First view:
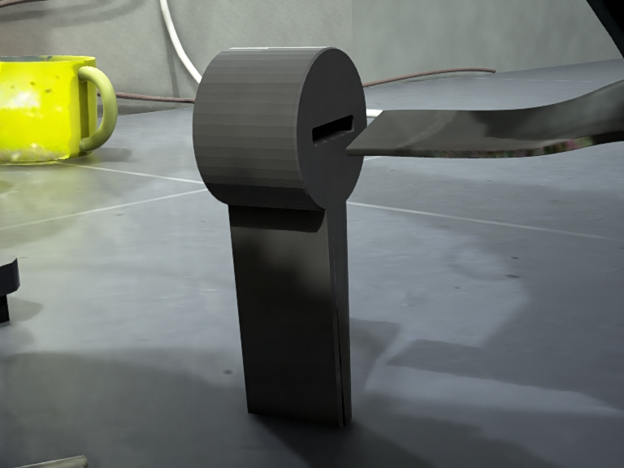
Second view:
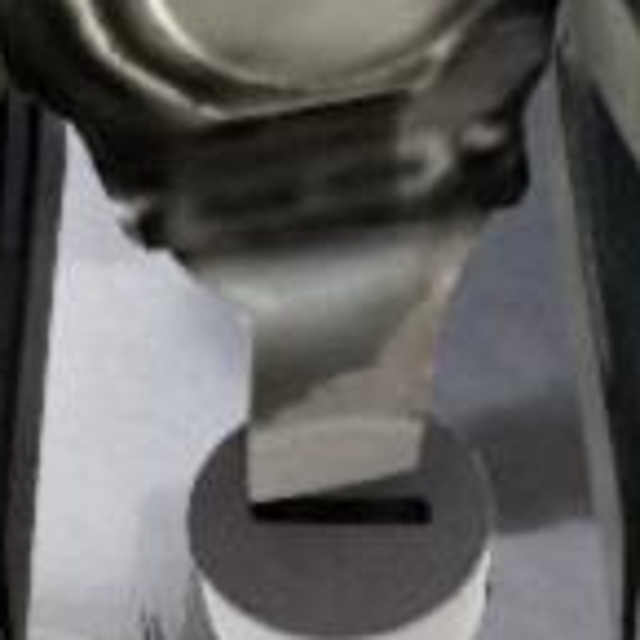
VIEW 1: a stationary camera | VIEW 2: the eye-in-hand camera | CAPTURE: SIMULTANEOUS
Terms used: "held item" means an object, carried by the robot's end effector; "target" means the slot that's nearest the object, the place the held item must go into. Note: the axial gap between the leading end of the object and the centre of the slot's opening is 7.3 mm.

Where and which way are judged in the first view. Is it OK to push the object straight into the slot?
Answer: No. Turn the object 17° clockwise, as seen from its back end. Then push it straight in.
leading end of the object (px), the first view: [363, 132]
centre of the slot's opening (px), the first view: [334, 129]
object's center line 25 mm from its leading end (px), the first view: [466, 134]
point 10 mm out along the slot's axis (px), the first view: [373, 130]
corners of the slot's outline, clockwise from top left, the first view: [311, 128], [353, 113], [354, 131], [312, 147]
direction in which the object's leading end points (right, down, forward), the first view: [-0.89, -0.06, 0.46]
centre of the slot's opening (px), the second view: [339, 510]
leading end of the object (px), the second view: [334, 482]
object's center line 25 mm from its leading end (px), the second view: [327, 382]
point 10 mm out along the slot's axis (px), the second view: [337, 476]
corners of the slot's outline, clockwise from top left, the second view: [250, 494], [430, 496], [430, 524], [248, 521]
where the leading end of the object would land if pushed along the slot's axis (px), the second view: [336, 507]
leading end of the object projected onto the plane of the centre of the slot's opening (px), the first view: [335, 131]

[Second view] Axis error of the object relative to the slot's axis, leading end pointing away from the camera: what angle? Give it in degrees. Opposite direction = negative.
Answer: 0
